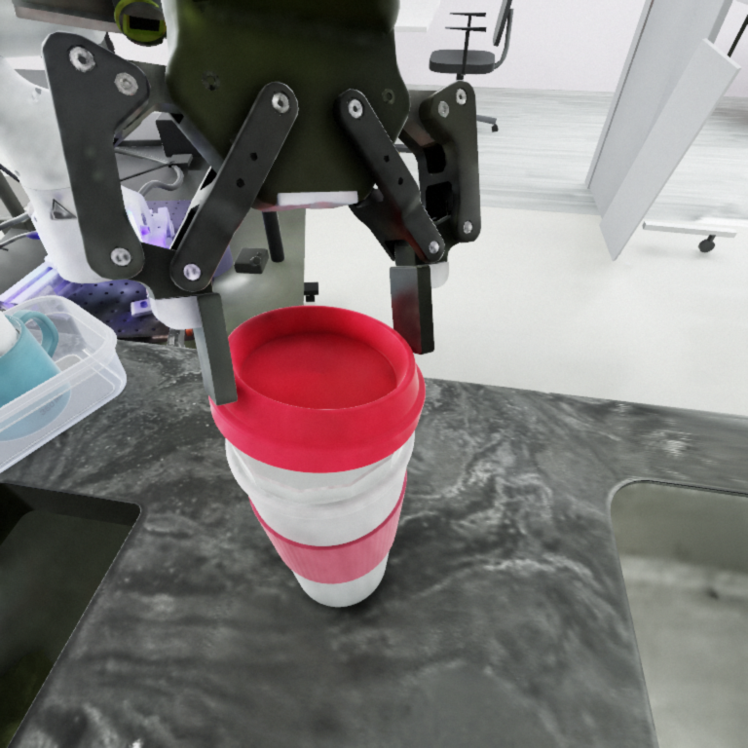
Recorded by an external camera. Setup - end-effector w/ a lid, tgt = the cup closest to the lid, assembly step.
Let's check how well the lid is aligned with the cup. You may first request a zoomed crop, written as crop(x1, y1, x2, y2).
crop(220, 250, 510, 540)
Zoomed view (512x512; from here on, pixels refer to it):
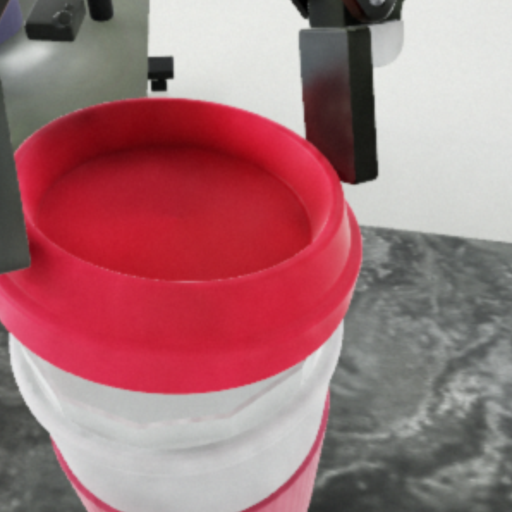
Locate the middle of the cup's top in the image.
[174, 289]
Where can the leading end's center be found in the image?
[174, 253]
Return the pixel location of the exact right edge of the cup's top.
[324, 265]
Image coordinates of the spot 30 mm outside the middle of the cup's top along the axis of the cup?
[162, 208]
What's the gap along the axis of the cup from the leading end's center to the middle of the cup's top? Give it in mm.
15 mm
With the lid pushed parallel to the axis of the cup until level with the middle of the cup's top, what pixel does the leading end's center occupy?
[179, 290]
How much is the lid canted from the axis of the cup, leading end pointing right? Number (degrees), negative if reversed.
-9.1
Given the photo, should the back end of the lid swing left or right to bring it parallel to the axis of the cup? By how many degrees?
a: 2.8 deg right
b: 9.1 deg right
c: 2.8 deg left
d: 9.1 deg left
d
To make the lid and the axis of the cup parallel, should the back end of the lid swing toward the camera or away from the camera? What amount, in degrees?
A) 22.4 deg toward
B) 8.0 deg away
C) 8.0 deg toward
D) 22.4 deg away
C
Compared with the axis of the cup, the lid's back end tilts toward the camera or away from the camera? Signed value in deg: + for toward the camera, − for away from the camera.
-8.0
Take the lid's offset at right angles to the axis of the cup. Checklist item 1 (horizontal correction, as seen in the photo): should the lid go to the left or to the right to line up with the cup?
Left
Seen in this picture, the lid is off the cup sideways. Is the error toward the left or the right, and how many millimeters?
Toward the right, 1 mm
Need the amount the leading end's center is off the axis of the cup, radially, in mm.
1 mm
